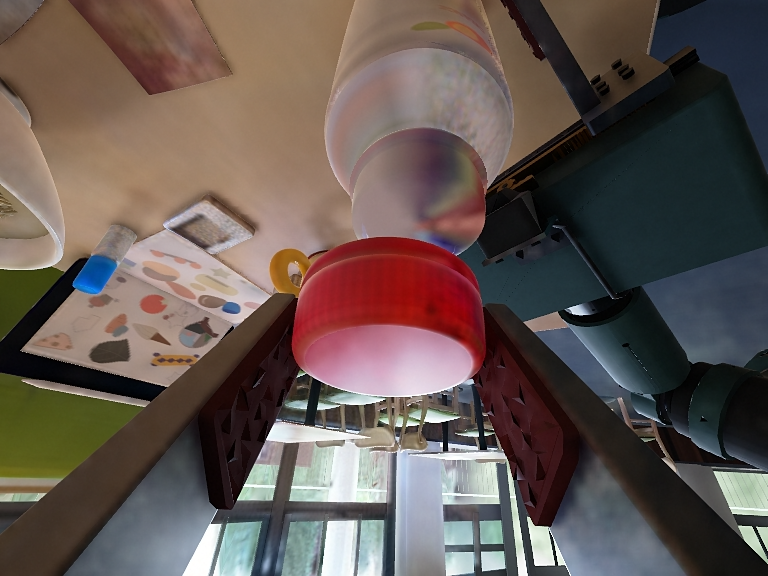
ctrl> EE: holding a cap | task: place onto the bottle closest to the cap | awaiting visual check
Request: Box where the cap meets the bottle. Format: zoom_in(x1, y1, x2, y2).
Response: zoom_in(230, 60, 580, 410)
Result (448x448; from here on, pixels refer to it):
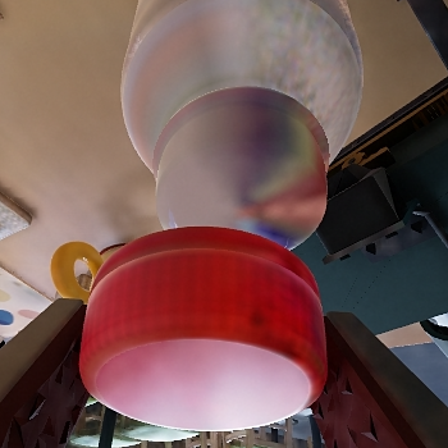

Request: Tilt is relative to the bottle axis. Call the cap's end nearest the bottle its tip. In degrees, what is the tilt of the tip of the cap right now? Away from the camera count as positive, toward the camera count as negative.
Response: +6°

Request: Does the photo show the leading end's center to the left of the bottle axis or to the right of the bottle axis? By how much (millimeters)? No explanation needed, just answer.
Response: 7 mm left

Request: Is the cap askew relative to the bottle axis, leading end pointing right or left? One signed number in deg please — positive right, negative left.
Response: -1

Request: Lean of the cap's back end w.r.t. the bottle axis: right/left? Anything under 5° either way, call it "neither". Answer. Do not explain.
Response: neither

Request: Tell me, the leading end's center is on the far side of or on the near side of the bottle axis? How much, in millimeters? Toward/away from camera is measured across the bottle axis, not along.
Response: 2 mm to the far side

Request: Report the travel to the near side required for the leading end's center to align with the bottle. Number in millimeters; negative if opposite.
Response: 2

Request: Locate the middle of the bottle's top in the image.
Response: (239, 213)

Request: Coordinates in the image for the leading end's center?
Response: (204, 306)

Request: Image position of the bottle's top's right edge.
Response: (326, 213)

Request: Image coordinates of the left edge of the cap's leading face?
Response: (96, 306)

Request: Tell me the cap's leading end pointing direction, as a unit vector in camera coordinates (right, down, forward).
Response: [0.04, -0.79, 0.62]

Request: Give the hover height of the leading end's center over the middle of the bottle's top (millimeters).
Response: 22

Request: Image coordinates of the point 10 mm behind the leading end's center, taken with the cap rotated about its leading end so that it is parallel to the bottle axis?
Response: (202, 356)

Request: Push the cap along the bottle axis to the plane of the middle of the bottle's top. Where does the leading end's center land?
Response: (208, 218)
